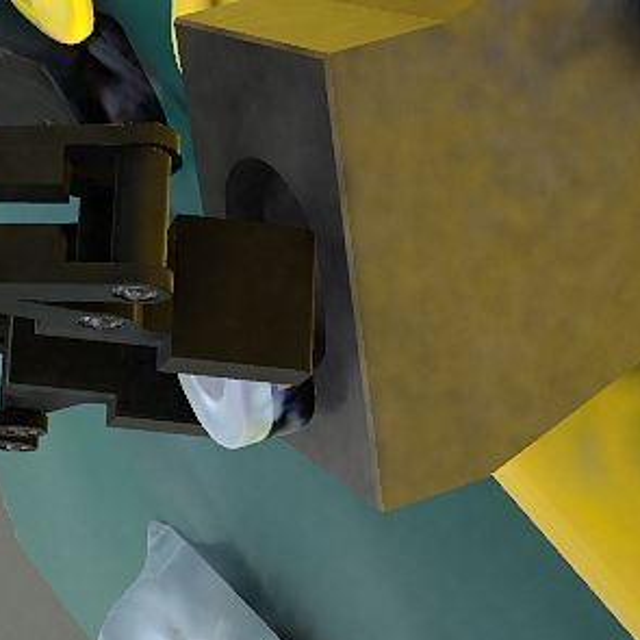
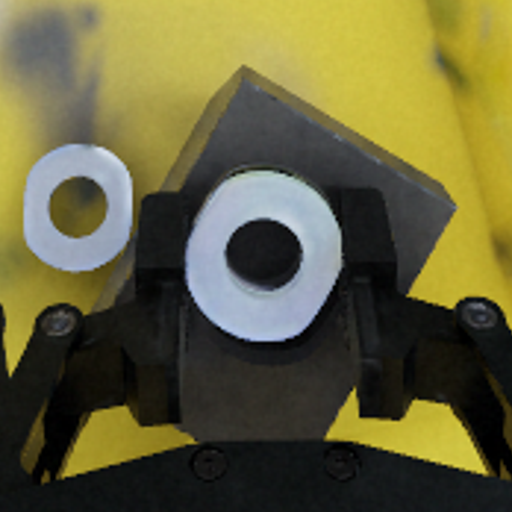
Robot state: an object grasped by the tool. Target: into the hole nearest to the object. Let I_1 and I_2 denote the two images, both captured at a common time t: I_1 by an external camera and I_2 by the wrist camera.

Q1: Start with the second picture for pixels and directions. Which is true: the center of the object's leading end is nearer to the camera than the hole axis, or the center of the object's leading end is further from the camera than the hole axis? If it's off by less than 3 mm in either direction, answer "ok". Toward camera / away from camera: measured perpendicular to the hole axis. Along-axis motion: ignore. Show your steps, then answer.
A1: The second picture: leading end at (262, 239), hole at (269, 279)
The first picture: leading end at (270, 330), hole at (273, 266)
Let g be the gap along the axis, d the offset away from the second picture's camera, and s the offset to the right in the second picture
s ≈ -0.9 mm
In the second picture it looks -6.6 mm out along the axis: 0.34 g + 0.94 d + 0.01 s = -6.6
In the first picture it looks 2.7 mm out along the axis: 0.92 g + 0.08 d + 0.38 s = 2.7
Solving: g = 4.0 mm, d = -8.5 mm
=> nearer
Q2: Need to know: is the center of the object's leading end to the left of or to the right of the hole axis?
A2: left
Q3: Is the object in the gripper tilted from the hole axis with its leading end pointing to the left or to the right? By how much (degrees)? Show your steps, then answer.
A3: Leading end at (262, 239)
10 mm back along its center line: (264, 259)
If it were straight, that would be at (263, 259)
The difference has a component of 0.8 px to the right
At about 5.99 px/mm, that's 0.8 / 5.99 = 0.1 mm
Its tail end leans asin(0.1 / 10) = 1° that way, so its leading end points to the left
=> 1° left
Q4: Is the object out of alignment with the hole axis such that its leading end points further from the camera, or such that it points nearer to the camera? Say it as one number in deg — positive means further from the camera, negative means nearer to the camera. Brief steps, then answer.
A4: Leading end at (262, 239)
10 mm back along its center line: (264, 259)
If it were straight, that would be at (263, 259)
The difference has a component of 0.5 px further from the camera
At about 6.12 px/mm, that's 0.5 / 6.12 = 0.1 mm
Its tail end leans asin(0.1 / 10) = 1° that way, so its leading end points nearer to the camera
=> -1
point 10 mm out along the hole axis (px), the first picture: (206, 286)
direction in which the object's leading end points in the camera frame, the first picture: [0.94, -0.28, 0.19]
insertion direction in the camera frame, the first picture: [0.94, -0.28, 0.20]
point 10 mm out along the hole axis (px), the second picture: (270, 301)
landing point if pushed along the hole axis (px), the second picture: (261, 231)
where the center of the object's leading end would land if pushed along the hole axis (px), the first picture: (298, 322)
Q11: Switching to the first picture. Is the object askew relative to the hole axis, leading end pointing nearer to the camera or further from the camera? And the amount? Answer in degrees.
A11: 1° nearer
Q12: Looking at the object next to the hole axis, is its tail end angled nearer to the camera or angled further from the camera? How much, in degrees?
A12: 1° further
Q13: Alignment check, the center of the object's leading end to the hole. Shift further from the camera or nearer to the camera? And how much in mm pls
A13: 2.6 mm further
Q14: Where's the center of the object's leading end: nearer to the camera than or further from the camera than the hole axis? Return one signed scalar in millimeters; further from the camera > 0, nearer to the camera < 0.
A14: -2.6
